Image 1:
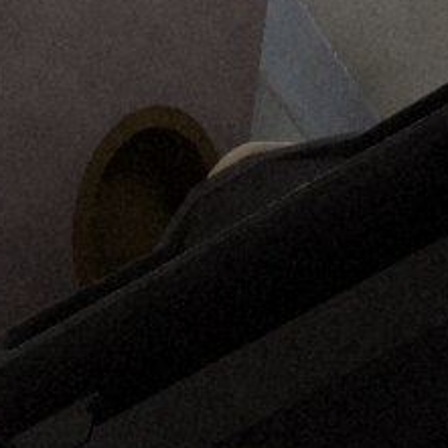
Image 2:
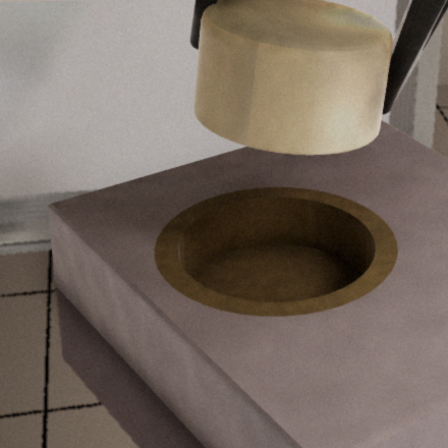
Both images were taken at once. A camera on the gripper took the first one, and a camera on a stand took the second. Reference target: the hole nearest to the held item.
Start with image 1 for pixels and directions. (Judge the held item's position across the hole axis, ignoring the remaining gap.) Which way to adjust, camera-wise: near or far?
Far.
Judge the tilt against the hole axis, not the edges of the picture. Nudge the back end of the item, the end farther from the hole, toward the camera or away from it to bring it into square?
Away from it
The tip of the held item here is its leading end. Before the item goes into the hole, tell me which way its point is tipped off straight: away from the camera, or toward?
Away
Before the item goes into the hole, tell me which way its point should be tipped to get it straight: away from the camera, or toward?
Toward
